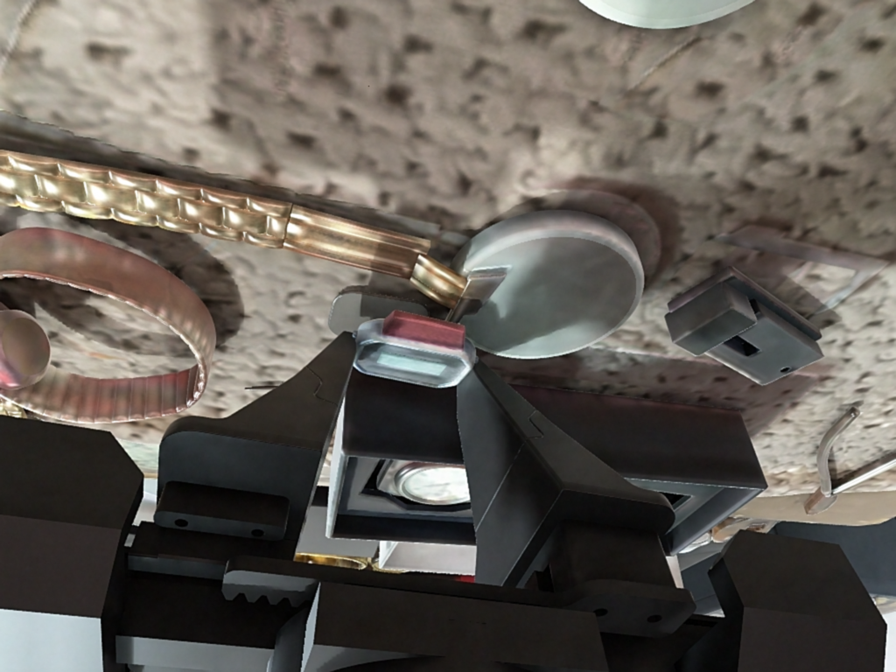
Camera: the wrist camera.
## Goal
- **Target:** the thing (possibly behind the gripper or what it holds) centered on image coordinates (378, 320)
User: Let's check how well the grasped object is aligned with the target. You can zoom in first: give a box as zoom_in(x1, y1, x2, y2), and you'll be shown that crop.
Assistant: zoom_in(250, 170, 580, 500)
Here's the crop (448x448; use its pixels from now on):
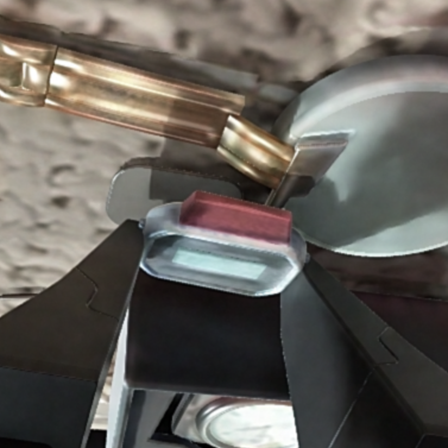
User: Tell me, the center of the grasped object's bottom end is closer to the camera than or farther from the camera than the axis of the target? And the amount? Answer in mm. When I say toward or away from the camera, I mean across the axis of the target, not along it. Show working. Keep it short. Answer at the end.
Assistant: Leading end at [222, 235], target at [174, 204]
Gap along the axis ≈ 10.2 mm
Pushed straight on, it lands at [221, 200]
Its miss has a component of 5.2 px closer to the camera
Scale that way ≈ 2.77 px/mm
Offset = 5.2 / 2.77 = 1.9 mm
Answer: closer, 1.9 mm
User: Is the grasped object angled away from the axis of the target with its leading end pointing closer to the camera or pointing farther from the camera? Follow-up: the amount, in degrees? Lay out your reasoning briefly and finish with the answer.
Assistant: If it were straight, the grasped object would be seen about 53° from end-on
It's seen about 65° from end-on
Its back end leans 65 - 53 = 12° farther from the camera, so its leading end points closer to the camera
Answer: closer, 12°
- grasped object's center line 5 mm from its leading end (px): [219, 256]
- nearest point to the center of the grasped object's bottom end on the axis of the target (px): [173, 240]
